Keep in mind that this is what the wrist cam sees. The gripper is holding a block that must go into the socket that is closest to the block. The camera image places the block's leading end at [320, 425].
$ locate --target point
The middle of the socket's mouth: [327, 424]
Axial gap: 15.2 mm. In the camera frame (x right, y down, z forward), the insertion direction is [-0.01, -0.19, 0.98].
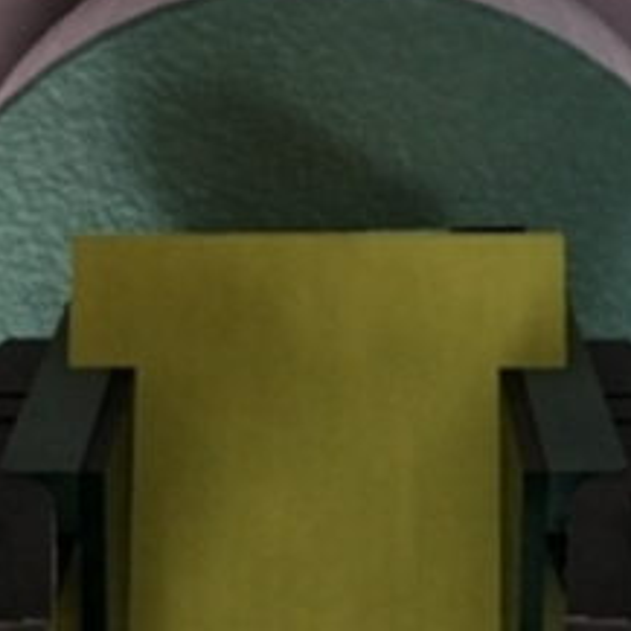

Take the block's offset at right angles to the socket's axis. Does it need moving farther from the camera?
Yes.
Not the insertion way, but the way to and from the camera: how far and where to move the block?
7.1 mm farther from the camera
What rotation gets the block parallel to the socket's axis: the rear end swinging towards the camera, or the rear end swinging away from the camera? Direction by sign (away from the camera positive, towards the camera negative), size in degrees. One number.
20
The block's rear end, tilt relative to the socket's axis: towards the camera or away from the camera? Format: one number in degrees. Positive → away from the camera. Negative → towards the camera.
-20
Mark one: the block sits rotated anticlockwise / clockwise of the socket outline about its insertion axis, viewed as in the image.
clockwise
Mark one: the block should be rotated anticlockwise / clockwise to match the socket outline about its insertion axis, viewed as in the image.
anticlockwise
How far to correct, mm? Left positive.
-0.6 mm
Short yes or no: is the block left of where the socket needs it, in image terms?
Yes
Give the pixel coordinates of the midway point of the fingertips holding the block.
[319, 428]
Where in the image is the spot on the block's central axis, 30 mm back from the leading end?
[318, 468]
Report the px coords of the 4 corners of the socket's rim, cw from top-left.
[103, 240], [534, 225], [542, 600], [127, 615]
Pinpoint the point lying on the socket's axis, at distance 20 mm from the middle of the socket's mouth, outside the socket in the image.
[322, 530]
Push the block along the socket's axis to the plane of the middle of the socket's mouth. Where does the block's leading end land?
[324, 353]
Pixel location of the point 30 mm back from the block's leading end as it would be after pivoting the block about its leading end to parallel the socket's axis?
[309, 616]
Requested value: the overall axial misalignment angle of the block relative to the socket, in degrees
20°
